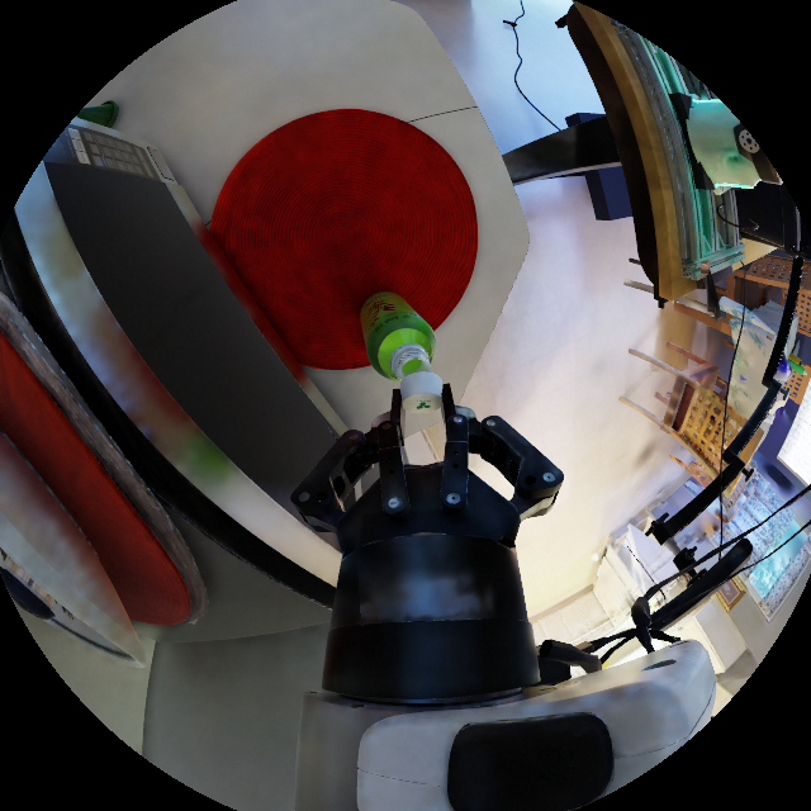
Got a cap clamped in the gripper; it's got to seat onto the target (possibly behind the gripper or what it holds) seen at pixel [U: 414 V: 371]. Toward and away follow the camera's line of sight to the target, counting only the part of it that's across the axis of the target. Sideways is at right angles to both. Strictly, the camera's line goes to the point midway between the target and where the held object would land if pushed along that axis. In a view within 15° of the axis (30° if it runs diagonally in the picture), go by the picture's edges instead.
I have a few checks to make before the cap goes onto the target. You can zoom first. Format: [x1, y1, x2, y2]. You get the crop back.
[350, 300, 480, 430]
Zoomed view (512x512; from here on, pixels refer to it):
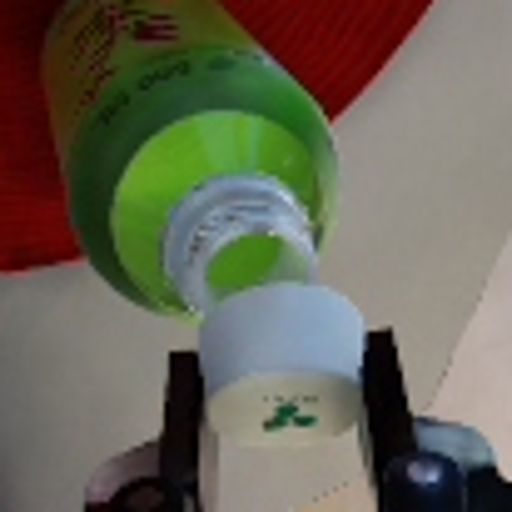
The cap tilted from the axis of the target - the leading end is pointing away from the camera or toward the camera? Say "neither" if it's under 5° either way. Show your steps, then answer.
Leading end at (280, 327)
10 mm back along its center line: (283, 375)
If it were straight, that would be at (292, 352)
The difference has a component of 21.4 px away from the camera
At about 4.99 px/mm, that's 21.4 / 4.99 = 4.3 mm
Its back end leans asin(4.3 / 10) = 25° that way, so its leading end points toward the camera
Answer: toward
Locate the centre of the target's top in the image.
(255, 283)
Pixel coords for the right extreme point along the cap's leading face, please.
(361, 310)
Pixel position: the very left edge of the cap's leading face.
(200, 343)
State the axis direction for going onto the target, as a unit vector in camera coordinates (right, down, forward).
[-0.18, -0.49, 0.85]
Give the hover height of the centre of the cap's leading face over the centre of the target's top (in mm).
19.4 mm
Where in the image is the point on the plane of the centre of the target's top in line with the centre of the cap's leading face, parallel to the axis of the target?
(257, 284)
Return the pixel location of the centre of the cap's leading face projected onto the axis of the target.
(277, 325)
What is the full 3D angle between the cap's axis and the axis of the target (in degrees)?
33°
